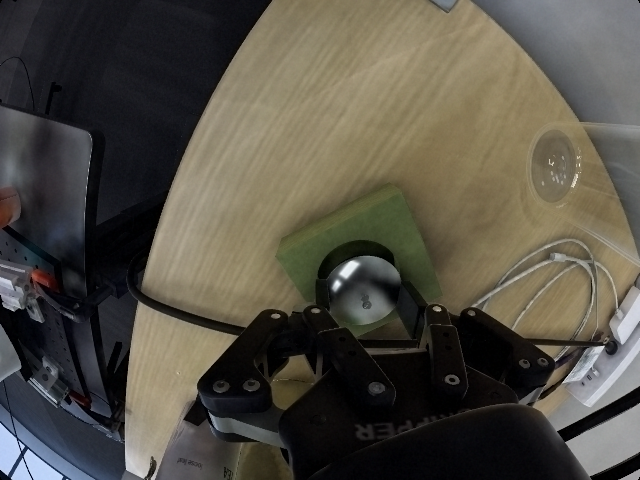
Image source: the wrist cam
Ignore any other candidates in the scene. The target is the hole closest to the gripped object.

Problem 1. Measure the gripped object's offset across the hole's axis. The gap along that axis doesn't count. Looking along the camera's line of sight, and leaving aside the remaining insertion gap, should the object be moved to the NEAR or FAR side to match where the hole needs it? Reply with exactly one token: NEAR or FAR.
NEAR
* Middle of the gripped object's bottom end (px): (361, 286)
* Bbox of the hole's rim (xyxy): [317, 240, 399, 313]
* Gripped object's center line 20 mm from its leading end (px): (366, 303)
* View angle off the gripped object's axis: 31 degrees
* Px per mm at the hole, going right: 1.5
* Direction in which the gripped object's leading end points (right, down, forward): [-0.02, -0.34, 0.94]
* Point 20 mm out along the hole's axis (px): (363, 296)
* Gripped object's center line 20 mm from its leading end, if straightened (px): (366, 304)
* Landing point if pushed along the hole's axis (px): (360, 285)
